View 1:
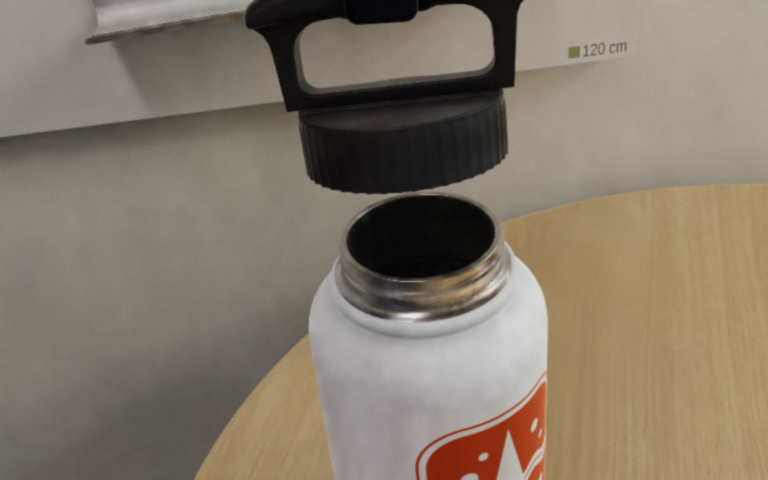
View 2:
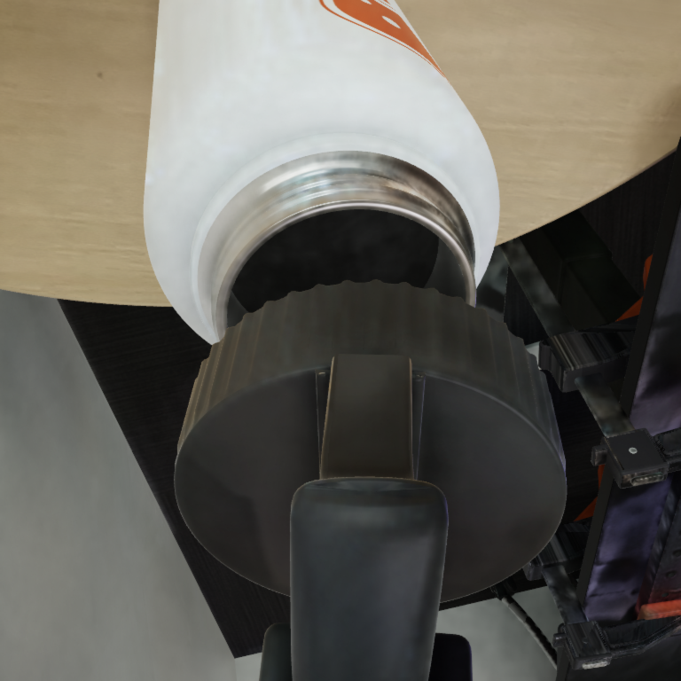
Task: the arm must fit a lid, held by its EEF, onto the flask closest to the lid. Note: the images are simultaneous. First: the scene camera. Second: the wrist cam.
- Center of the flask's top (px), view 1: [419, 232]
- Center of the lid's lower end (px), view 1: [407, 158]
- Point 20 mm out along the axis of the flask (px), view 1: [415, 184]
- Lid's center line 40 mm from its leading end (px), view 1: [393, 40]
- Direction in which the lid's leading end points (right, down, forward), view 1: [0.12, 0.92, 0.38]
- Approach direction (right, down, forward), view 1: [0.09, 0.82, 0.56]
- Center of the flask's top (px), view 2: [348, 317]
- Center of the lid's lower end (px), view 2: [370, 420]
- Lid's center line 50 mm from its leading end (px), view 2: [363, 670]
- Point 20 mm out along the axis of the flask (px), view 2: [364, 377]
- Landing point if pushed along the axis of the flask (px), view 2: [346, 326]
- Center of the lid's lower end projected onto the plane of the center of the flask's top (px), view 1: [413, 232]
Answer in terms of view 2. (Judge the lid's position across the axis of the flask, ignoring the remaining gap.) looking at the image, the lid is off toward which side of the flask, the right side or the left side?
the left side
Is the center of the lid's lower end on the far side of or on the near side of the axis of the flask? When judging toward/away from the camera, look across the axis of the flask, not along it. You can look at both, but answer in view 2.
Far side
